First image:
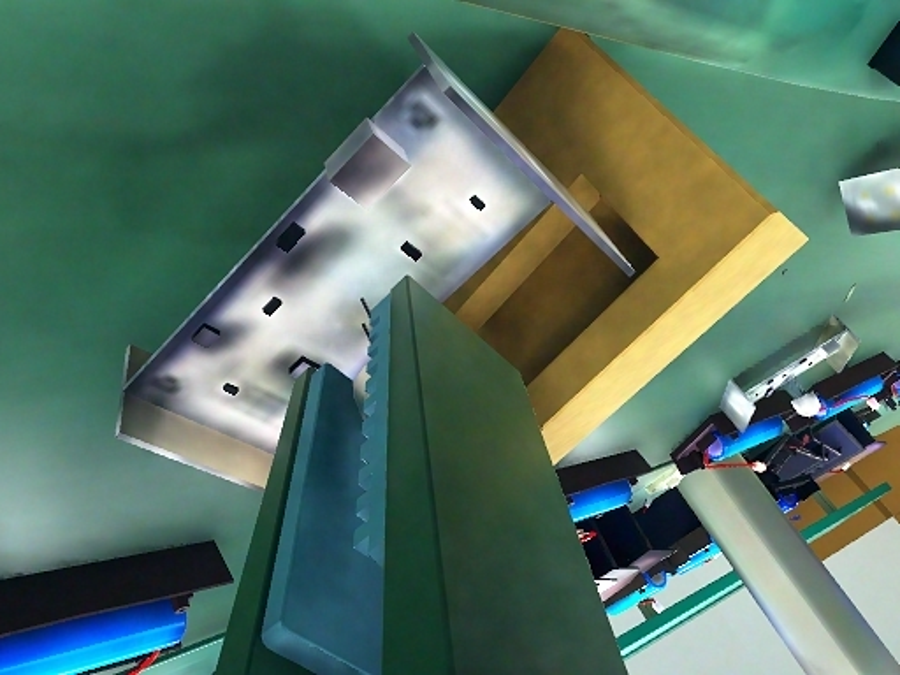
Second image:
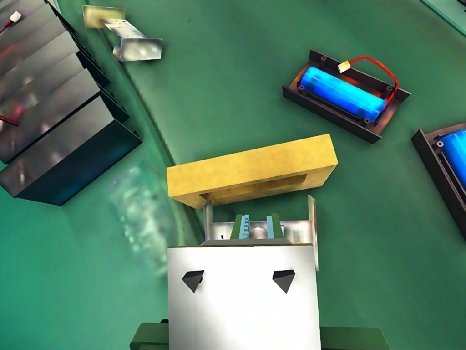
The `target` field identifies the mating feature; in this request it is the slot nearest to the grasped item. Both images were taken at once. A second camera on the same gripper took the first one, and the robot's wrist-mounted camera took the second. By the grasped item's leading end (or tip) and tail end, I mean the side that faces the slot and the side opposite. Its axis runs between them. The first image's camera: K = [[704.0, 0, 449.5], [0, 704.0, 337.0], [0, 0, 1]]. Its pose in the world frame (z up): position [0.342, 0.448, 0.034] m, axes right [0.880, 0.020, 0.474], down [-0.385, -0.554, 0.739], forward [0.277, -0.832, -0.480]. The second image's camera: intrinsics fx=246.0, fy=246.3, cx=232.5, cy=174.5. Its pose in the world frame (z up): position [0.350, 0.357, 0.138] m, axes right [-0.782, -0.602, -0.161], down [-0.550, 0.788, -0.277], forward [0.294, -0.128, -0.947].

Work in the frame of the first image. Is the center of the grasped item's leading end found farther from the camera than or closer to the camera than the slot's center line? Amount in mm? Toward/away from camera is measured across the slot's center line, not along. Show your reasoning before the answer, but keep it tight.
The first image: leading end at (458, 368), slot at (485, 352)
The second image: leading end at (257, 199), slot at (253, 188)
Let g be the gap along the axis, d the offset away from the first image's camera, and s the offset downward in the first image
s ≈ 3.5 mm
In the first image it looks 4.4 mm out along the axis: 0.59 g + 0.81 d - 0.02 s = 4.4
In the second image it looks 7.8 mm out along the axis: 0.97 g + 0.17 d - 0.17 s = 7.8
Solving: g = 8.8 mm, d = -0.9 mm
So: 0.9 mm closer
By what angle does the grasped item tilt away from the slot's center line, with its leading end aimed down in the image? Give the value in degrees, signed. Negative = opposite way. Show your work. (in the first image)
Leading end at (458, 368)
30 mm back along its center line: (331, 286)
If it were straight, that would be at (332, 354)
The difference has a component of 67.5 px up in the image
At about 6.65 px/mm, that's 67.5 / 6.65 = 10.2 mm
Its tail end leans asin(10.2 / 30) = 20° that way, so its leading end points down in the image
So: 20
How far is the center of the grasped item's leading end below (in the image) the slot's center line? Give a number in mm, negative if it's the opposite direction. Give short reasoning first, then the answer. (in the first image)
Leading end at (458, 368), slot at (485, 352)
Gap along the axis ≈ 8.8 mm
Pushed straight in, it lands at (487, 371)
Its miss has a component of 18.3 px down in the image
Scale that way ≈ 5.27 px/mm
Offset = 18.3 / 5.27 = 3.5 mm
So: 3.5
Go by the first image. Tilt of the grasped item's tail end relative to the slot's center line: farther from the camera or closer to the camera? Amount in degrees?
10° farther
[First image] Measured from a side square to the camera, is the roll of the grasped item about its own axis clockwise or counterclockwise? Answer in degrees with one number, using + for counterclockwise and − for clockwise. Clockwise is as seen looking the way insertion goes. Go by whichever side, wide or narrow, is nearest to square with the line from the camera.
-25
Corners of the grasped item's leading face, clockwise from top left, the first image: (325, 440), (584, 207), (635, 272), (338, 521)
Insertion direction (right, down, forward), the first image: [0.62, 0.10, 0.77]
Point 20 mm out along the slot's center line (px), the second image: (258, 217)
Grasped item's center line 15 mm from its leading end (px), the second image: (259, 221)
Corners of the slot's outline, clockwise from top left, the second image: (198, 194), (307, 173), (304, 182), (207, 200)
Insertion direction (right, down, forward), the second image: [-0.15, -0.94, 0.30]
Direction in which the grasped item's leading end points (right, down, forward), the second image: [-0.06, -1.00, -0.06]
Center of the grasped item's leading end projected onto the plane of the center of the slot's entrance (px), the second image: (255, 186)
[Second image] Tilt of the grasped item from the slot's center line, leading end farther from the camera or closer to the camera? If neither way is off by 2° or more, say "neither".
Closer
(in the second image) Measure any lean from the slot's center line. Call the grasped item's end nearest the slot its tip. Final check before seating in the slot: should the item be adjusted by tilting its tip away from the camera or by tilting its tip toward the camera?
It should be adjusted by tilting its tip 21° away from the camera.
